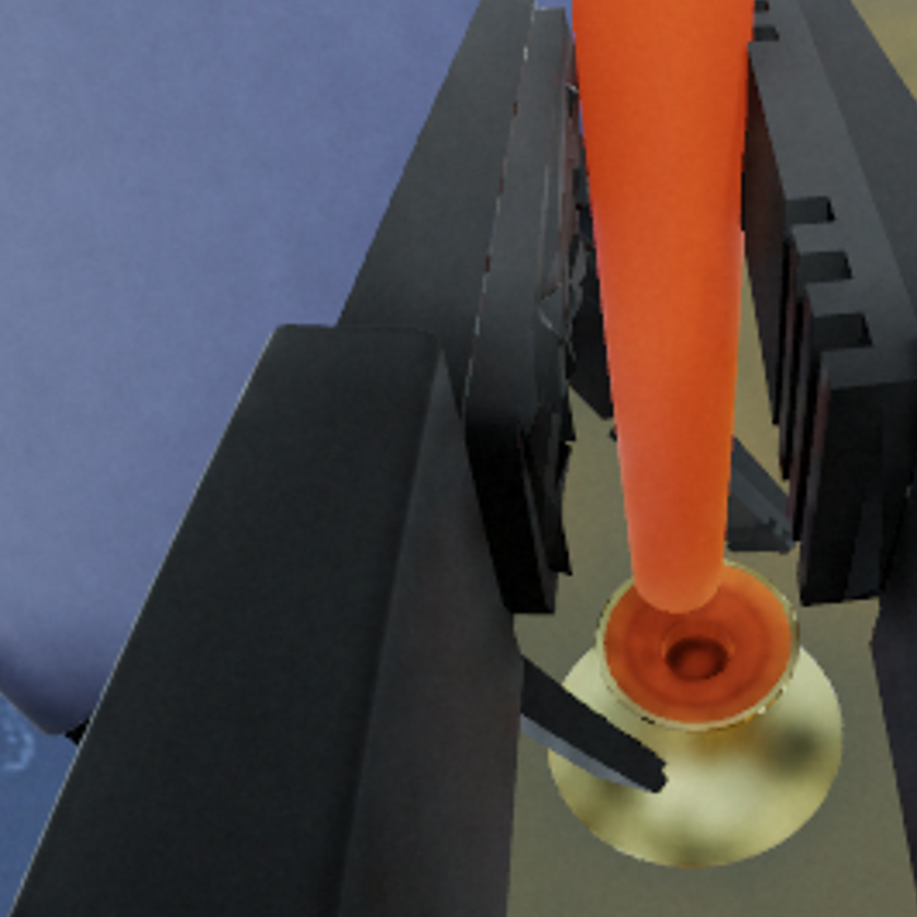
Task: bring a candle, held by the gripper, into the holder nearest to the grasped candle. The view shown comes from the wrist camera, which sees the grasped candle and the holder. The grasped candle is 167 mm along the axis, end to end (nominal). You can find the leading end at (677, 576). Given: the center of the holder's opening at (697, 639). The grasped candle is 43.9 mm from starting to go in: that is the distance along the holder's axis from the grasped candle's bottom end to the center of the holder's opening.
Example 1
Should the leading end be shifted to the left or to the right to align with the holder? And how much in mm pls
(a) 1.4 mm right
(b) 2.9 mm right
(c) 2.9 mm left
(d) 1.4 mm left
b
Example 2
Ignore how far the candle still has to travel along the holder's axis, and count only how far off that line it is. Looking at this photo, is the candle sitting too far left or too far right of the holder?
It's sitting too far left.
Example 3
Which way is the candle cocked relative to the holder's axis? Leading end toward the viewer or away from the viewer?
away
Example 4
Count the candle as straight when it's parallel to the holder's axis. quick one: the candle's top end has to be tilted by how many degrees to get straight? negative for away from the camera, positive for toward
-4°
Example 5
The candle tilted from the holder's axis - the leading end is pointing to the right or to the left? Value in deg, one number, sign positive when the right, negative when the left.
0
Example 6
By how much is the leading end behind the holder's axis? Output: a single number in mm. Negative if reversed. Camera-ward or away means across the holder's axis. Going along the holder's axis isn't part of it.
-6.6
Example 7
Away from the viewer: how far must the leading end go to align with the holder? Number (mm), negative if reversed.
6.6
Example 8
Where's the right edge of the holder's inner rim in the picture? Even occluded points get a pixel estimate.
(787, 636)
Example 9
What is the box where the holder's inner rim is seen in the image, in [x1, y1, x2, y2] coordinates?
[607, 564, 787, 720]
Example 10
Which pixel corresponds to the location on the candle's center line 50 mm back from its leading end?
(673, 394)
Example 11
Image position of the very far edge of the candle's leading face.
(677, 538)
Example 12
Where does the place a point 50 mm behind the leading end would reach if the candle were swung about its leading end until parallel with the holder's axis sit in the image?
(671, 366)
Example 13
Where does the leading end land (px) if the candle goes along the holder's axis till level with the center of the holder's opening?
(680, 673)
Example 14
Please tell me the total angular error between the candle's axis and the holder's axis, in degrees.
4°
